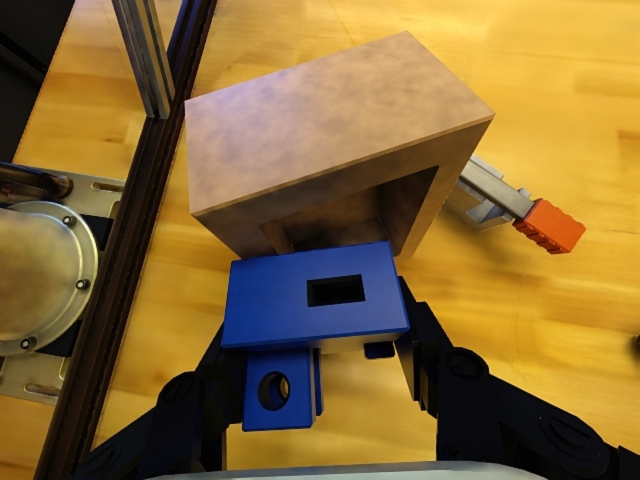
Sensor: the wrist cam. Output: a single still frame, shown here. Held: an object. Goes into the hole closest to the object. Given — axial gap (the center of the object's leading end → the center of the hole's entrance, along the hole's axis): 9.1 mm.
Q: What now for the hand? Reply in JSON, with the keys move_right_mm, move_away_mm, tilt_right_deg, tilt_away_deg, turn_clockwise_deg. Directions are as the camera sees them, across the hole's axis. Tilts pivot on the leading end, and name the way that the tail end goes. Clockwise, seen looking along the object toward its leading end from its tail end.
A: {"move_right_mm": 20.6, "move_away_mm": -11.7, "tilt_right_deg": 13, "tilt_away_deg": 3, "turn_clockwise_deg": 1}
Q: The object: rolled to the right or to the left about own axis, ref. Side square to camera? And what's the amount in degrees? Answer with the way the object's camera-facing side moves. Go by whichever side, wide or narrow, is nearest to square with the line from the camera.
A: Left, 7°
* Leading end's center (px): (321,282)
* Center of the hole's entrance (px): (350,245)
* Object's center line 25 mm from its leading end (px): (325,332)
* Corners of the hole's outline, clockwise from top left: (256,225), (440,164), (399,255), (303,288)
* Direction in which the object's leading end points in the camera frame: [-0.07, -0.87, 0.49]
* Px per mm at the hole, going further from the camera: 0.8
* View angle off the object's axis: 71°
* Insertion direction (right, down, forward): [-0.29, -0.84, 0.46]
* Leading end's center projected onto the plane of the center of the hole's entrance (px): (316,266)
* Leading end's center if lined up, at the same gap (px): (357,261)
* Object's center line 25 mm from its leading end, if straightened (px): (336,330)
